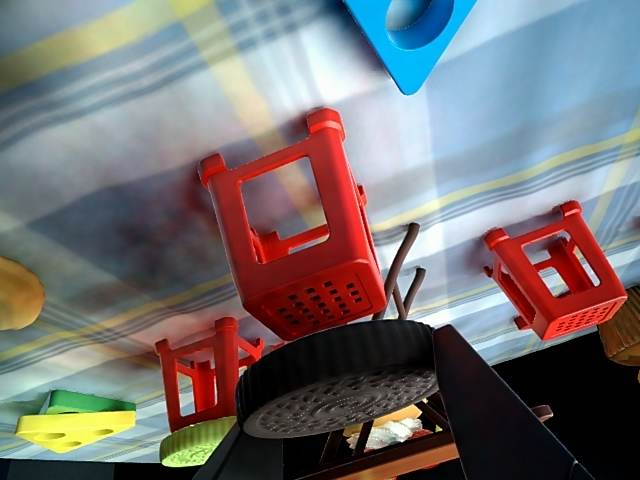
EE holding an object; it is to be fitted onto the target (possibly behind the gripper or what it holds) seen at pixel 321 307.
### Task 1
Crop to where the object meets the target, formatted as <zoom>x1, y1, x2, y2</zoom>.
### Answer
<zoom>180, 190, 470, 480</zoom>
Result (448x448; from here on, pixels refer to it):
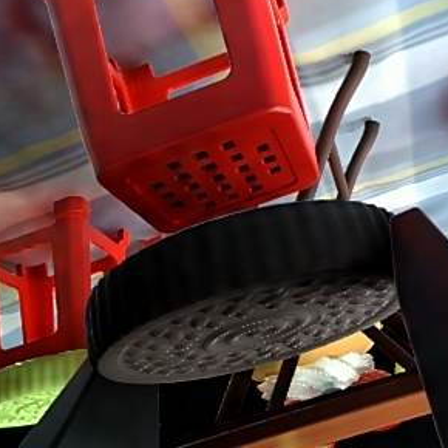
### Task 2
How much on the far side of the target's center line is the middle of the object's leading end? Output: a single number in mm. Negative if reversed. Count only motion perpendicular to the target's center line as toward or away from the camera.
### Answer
5
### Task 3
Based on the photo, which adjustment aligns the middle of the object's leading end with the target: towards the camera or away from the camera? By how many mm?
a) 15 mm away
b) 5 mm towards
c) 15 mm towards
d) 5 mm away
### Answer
b
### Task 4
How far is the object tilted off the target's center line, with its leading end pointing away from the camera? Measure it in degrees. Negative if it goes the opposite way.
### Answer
1
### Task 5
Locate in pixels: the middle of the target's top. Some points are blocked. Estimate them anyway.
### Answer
(218, 181)
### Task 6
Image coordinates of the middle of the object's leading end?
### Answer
(246, 273)
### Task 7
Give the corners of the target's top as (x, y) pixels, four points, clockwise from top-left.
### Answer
(83, 176), (292, 100), (325, 184), (164, 240)
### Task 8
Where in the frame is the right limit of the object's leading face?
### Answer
(401, 231)
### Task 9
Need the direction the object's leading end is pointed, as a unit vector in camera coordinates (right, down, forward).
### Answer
[-0.22, -0.78, 0.59]
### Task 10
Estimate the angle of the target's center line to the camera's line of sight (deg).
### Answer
64
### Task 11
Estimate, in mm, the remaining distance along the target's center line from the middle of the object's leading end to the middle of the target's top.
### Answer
12 mm
